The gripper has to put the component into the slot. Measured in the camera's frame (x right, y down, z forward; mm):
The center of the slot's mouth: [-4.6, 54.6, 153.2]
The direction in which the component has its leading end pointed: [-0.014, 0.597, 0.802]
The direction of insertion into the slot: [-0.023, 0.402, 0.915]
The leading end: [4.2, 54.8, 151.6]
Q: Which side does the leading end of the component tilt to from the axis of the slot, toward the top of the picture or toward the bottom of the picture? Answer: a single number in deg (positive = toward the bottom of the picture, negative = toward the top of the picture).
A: 13
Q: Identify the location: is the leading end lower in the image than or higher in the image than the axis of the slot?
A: lower
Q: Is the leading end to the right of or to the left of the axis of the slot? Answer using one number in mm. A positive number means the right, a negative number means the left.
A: 9
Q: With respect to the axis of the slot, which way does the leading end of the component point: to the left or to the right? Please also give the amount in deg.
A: 0°
